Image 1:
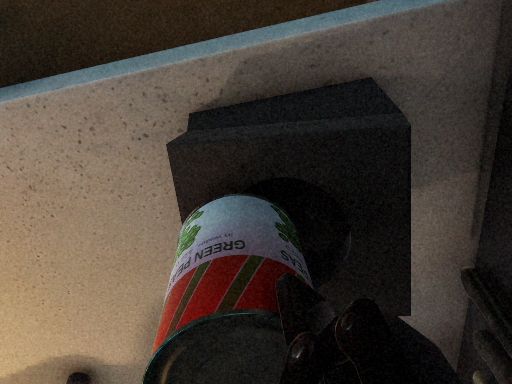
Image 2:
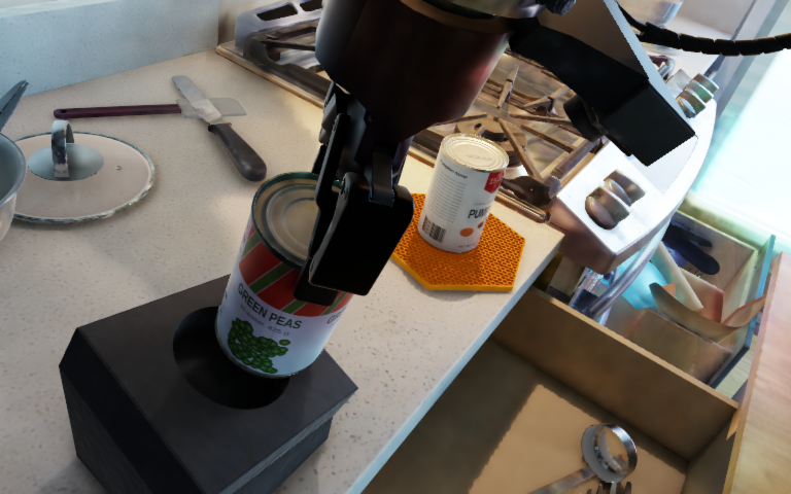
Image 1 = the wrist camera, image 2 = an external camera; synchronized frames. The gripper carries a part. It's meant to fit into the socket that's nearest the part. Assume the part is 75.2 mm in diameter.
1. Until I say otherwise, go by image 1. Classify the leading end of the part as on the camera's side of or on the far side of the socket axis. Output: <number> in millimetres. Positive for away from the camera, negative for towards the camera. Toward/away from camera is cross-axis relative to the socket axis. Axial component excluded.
12
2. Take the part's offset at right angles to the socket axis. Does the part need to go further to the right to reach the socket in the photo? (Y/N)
Y
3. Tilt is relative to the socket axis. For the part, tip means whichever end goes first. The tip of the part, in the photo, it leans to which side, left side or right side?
left
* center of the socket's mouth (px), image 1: [285, 237]
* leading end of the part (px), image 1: [238, 248]
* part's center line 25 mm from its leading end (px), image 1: [239, 270]
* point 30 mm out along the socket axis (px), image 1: [278, 261]
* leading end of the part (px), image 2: [271, 328]
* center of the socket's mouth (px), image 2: [234, 354]
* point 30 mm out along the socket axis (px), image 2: [254, 326]
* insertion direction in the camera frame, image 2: [-0.54, 0.67, 0.50]
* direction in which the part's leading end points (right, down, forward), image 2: [-0.38, 0.63, 0.68]
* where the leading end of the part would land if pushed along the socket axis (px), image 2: [263, 339]
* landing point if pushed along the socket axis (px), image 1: [243, 238]
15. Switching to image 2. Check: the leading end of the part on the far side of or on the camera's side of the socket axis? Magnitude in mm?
26 mm to the far side
